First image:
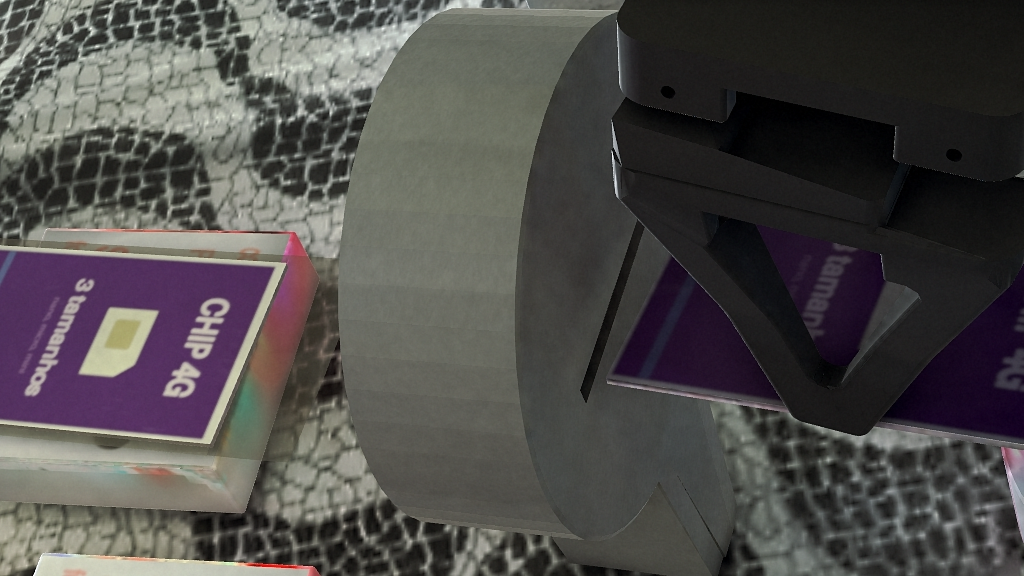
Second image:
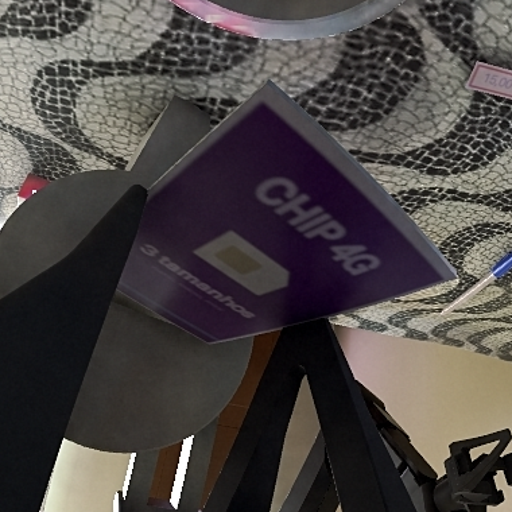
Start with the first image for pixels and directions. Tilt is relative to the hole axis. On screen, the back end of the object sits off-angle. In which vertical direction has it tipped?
Down

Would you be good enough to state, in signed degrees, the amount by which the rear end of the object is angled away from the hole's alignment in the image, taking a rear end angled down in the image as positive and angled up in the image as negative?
+4°

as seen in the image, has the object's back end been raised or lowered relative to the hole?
it's been lowered.

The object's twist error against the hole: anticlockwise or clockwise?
The twist error is clockwise.

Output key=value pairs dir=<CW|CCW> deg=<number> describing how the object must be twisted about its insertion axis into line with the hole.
dir=CCW deg=10

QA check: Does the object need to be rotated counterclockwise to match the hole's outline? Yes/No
Yes

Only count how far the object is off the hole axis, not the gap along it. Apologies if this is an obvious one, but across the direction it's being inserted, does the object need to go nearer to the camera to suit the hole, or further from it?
further

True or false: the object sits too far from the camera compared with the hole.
False

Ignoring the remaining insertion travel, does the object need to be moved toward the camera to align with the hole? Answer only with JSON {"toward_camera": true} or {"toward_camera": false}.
{"toward_camera": false}
